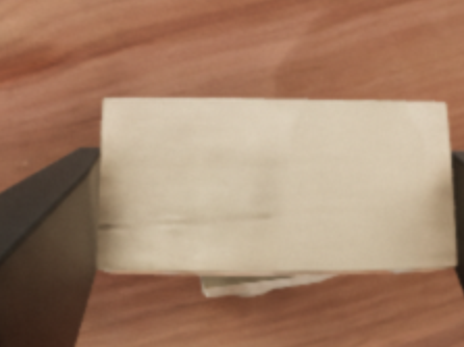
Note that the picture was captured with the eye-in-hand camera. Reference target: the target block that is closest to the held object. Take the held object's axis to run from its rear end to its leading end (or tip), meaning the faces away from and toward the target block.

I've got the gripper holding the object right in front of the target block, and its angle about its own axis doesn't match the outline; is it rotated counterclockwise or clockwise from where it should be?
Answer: It's rotated 8° clockwise from where it should be.
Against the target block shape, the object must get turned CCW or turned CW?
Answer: CCW
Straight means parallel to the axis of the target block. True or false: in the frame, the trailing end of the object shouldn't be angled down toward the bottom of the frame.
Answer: True
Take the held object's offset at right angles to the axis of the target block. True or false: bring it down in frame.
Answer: True
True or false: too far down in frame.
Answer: False
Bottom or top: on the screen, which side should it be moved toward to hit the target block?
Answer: bottom
